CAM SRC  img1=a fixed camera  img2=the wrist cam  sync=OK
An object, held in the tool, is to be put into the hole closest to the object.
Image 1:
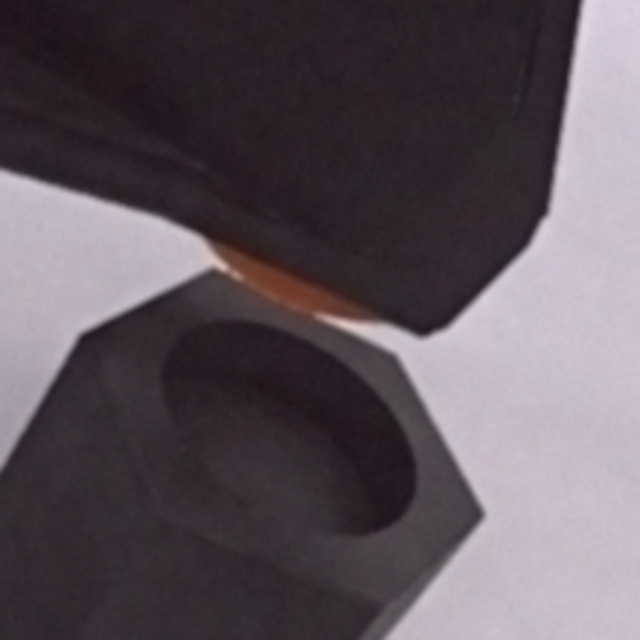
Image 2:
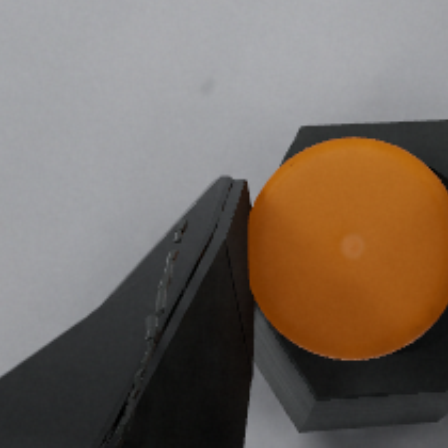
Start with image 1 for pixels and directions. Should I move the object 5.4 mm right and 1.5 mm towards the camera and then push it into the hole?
No. Tilt the object's back end 13 degrees right, pivoting on its bottom. Then make that move, and guide it straight in.
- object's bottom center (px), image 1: (331, 239)
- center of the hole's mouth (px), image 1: (292, 423)
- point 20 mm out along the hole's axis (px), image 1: (424, 236)
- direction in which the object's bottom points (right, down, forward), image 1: [-0.29, 0.78, 0.56]
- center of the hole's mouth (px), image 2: (387, 252)
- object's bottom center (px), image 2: (357, 250)
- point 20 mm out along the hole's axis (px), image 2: (410, 208)
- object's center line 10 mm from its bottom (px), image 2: (352, 246)
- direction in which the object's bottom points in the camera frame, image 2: [0.00, 0.24, 0.97]
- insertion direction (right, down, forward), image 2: [-0.14, 0.41, 0.90]
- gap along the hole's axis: 14.6 mm
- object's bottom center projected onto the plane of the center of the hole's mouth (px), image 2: (345, 279)
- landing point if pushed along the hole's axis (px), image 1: (240, 374)
